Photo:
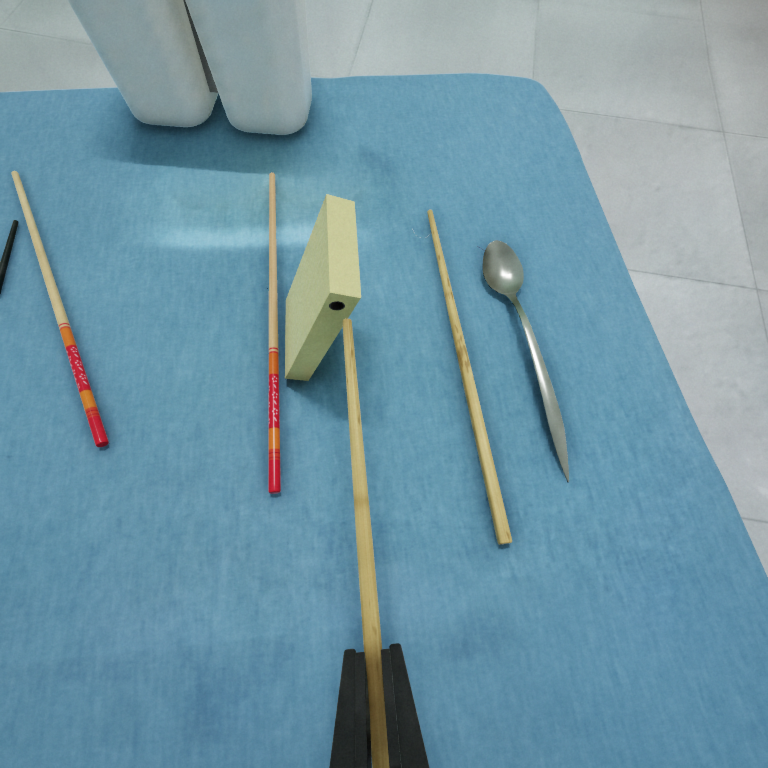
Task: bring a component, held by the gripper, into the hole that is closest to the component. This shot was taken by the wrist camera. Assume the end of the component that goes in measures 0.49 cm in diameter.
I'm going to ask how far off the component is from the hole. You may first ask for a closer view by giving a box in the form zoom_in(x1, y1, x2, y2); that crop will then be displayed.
zoom_in(280, 290, 380, 390)
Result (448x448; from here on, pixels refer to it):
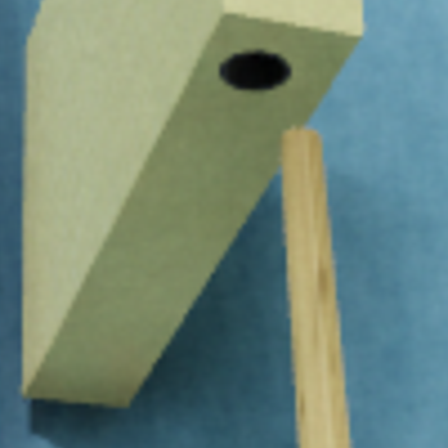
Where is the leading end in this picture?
(299, 132)
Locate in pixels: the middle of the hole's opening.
(255, 71)
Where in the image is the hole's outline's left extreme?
(224, 72)
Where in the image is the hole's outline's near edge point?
(254, 54)
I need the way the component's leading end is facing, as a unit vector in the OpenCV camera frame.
[-0.09, -0.97, 0.23]
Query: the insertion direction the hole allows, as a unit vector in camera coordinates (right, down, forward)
[-0.08, -0.91, 0.40]
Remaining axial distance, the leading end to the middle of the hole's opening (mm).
7.1 mm
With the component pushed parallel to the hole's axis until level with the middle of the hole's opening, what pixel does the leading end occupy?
(296, 69)
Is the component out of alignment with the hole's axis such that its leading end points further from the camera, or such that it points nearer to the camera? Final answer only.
Nearer
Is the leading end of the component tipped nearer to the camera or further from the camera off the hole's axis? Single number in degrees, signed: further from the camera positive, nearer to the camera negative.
-10
